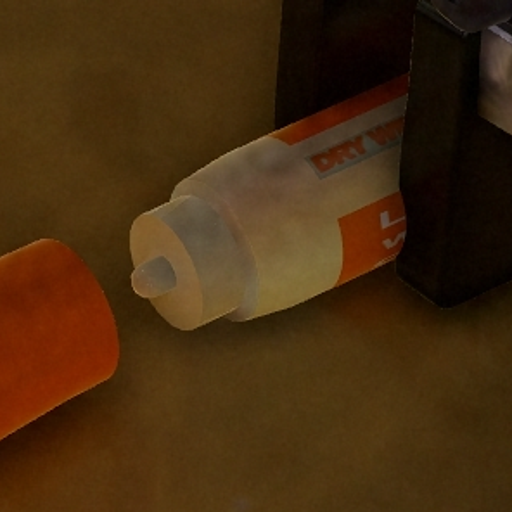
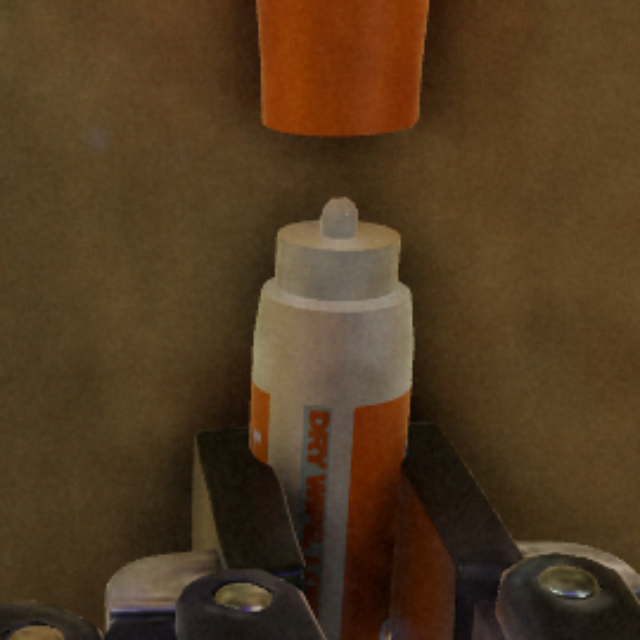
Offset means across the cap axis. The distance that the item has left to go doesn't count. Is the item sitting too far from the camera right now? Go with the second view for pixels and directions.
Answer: Yes
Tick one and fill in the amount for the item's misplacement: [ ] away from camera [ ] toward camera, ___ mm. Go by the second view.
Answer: Away from camera, 2 mm
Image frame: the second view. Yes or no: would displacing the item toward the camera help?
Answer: Yes
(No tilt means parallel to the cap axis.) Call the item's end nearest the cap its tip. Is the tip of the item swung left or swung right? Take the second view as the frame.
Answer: It's swung right.
